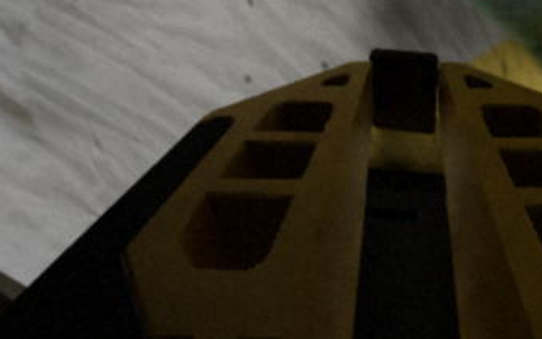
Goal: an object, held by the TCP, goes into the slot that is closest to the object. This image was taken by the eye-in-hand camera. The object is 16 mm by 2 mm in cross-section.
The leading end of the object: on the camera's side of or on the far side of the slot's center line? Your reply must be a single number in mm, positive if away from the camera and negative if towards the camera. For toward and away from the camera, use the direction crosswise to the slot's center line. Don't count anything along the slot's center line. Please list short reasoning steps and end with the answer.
Leading end at x=403, y=128, slot at x=388, y=213
Gap along the axis ≈ 31.6 mm
Pushed straight in, it lands at x=403, y=197
Its miss has a component of 15.9 px away from the camera
Scale that way ≈ 3.57 px/mm
Offset = 15.9 / 3.57 = 4.5 mm
Answer: 4.5

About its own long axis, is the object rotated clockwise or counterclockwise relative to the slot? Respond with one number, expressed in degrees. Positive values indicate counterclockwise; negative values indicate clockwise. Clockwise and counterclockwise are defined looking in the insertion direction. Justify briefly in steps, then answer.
Across its leading end, its midline runs from x=373, y=125 to x=435, y=132
Matched to the slot, that would run from x=372, y=127 to x=435, y=130
So it's rolled about 4° clockwise
Answer: -4

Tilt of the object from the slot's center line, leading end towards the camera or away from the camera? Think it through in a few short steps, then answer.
Leading end at x=403, y=128
20 mm back along its center line: x=403, y=66
If it were straight, that would be at x=404, y=72
The difference has a component of 5.9 px away from the camera
At about 3.19 px/mm, that's 5.9 / 3.19 = 1.8 mm
Its back end leans asin(1.8 / 20) = 5° that way, so its leading end points towards the camera
Answer: towards

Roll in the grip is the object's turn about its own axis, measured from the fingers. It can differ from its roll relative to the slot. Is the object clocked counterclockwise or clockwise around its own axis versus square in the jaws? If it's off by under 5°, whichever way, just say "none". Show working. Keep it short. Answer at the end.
Across its leading end, its midline runs from x=373, y=125 to x=435, y=132
Square in the fingers, that would run from x=372, y=128 to x=435, y=128
So it's rolled about 7° clockwise
Answer: clockwise

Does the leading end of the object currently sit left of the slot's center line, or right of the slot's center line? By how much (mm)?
4.5 mm right

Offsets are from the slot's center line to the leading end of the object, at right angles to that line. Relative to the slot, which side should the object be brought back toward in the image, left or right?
Left
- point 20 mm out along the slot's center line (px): x=387, y=172
